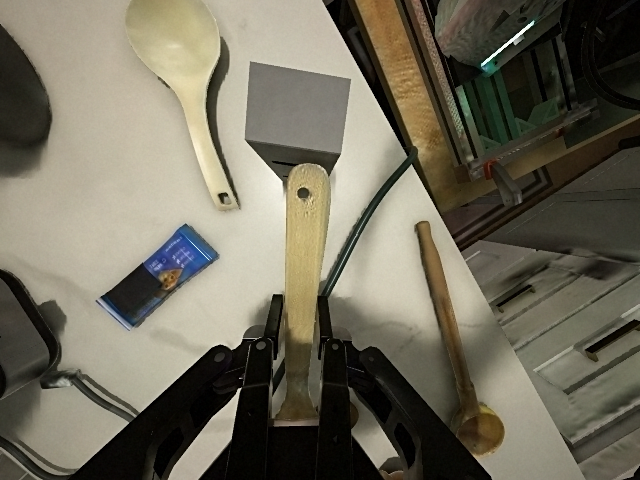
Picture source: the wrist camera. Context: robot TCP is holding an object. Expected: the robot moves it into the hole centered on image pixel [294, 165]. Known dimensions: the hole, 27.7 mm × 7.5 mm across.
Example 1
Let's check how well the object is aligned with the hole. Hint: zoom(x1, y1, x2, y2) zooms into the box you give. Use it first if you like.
zoom(220, 140, 430, 350)
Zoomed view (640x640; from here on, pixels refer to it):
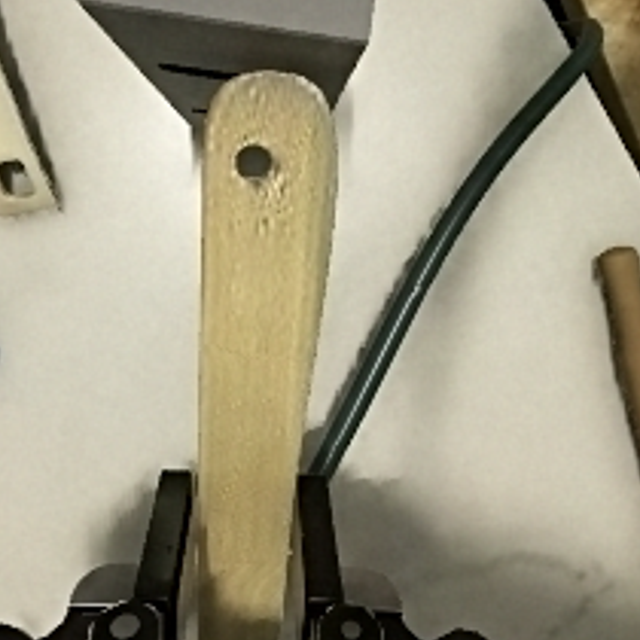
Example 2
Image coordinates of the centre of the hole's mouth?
[226, 76]
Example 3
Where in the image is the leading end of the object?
[274, 71]
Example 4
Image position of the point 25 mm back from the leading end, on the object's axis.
[268, 197]
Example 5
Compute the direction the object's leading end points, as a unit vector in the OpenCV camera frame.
[0.07, -0.96, -0.28]
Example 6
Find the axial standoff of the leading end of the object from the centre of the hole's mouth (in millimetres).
1.6 mm
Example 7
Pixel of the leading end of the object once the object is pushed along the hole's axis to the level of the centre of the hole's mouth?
[275, 62]
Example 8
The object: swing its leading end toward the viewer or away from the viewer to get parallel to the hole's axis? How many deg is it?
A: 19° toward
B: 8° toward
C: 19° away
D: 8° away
D
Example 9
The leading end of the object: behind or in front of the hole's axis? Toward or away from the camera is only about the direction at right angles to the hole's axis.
in front
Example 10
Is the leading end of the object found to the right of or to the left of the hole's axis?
right
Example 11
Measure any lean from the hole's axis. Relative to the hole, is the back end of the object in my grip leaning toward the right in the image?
Yes
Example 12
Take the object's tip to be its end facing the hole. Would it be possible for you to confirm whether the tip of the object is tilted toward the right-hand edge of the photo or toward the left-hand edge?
It is tilted toward the left-hand edge.
